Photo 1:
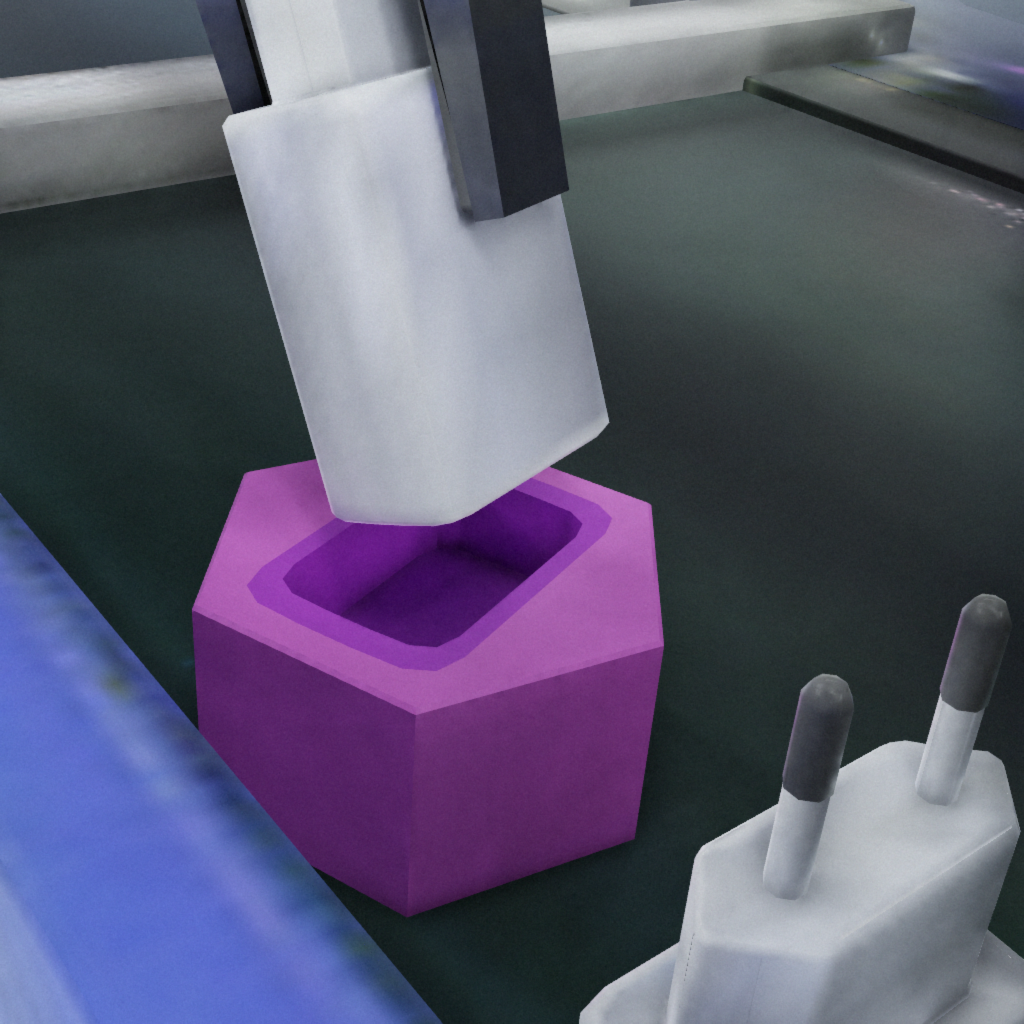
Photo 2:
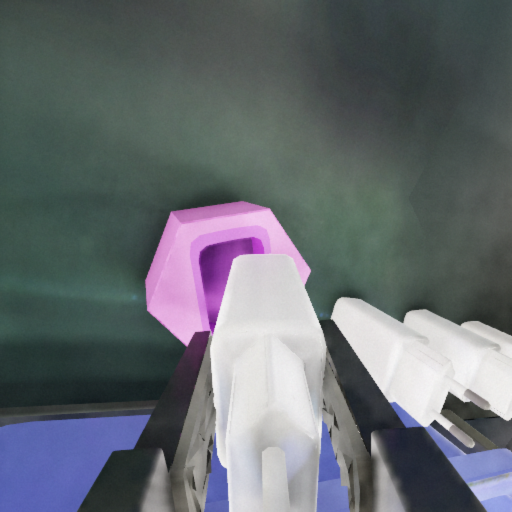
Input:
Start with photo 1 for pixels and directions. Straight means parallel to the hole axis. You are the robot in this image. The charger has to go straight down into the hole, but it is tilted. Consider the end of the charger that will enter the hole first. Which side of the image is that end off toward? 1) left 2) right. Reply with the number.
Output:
2

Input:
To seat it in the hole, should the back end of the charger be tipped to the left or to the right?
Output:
right

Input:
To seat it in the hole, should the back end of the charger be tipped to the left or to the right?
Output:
right

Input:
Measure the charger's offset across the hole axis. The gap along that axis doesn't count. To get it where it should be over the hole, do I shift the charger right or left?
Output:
left

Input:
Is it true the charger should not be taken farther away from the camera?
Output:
No

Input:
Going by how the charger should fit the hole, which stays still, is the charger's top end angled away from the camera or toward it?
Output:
The top end is angled 13 degrees away from the camera.

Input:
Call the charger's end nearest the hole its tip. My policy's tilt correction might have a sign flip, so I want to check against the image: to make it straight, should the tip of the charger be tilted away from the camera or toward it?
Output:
The tip should be tilted away from the camera.
